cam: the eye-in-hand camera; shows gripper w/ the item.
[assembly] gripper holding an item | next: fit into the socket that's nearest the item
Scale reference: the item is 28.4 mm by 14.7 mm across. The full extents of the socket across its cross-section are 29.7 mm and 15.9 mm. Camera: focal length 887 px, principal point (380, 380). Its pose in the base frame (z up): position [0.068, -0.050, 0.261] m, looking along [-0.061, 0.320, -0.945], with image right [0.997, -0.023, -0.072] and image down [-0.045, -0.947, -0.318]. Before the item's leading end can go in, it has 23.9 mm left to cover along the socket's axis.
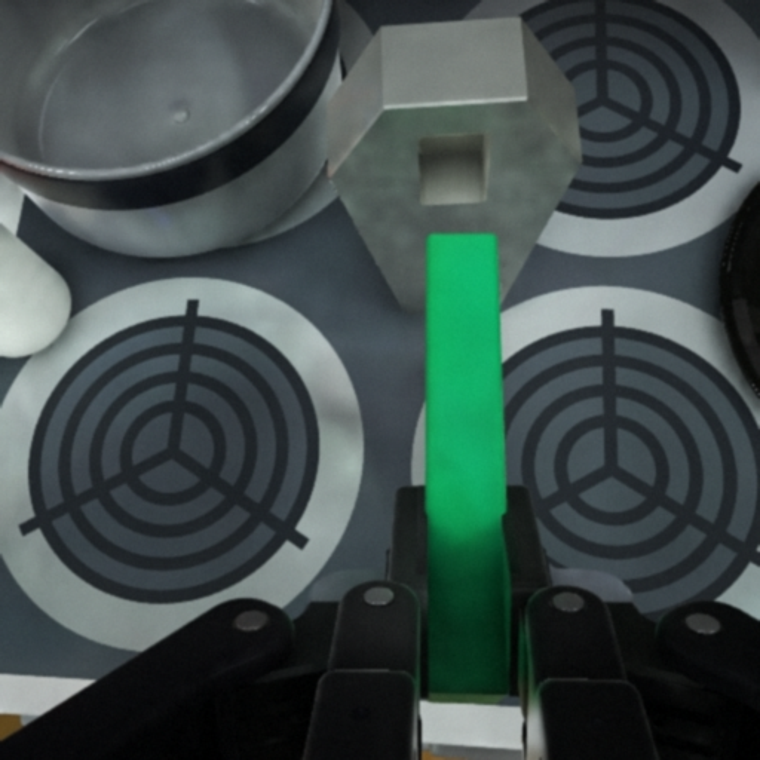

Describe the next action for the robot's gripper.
Swing the item's rear end 2 deg right and 5 deg away from the camera, pivoting on its leading end. Then guide it straight in.
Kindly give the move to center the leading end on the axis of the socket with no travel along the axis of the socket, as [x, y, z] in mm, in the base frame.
[0.0, 0.0, 0.2]
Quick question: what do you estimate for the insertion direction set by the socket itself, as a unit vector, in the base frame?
[0.00, 1.00, 0.00]
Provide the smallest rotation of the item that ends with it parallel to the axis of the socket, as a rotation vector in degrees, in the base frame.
[5, 0, 2]
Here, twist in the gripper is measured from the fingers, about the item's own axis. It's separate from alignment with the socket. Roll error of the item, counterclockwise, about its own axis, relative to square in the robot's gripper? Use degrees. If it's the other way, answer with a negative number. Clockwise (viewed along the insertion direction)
-2
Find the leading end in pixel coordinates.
(459, 266)
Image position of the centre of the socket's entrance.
(454, 171)
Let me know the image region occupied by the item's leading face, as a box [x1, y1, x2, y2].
[425, 230, 497, 297]
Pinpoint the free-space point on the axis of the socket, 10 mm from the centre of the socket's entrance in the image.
(456, 209)
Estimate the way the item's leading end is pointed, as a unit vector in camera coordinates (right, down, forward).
[0.02, -0.92, 0.39]
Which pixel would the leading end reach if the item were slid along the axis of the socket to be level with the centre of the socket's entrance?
(453, 171)
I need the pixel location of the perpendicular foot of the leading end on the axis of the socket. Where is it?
(459, 265)
